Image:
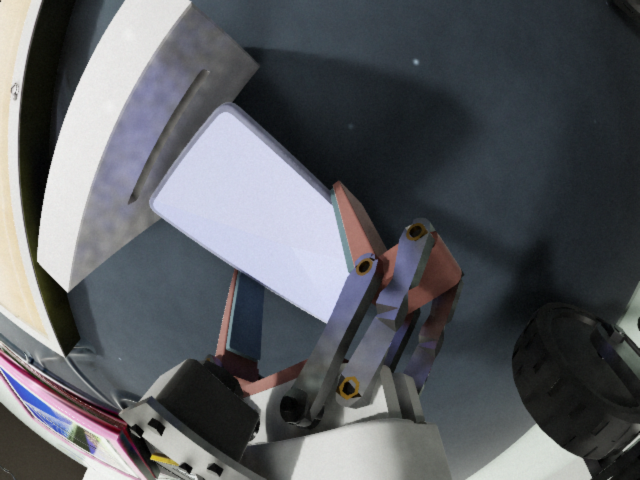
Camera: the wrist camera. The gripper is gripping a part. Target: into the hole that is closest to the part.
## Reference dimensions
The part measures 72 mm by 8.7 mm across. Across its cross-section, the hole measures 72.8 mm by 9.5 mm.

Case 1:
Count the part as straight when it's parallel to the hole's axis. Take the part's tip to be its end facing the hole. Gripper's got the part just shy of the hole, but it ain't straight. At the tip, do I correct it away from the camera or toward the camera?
Away
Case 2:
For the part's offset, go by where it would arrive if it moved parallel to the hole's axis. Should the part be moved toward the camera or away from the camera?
toward the camera
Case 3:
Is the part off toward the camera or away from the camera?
away from the camera
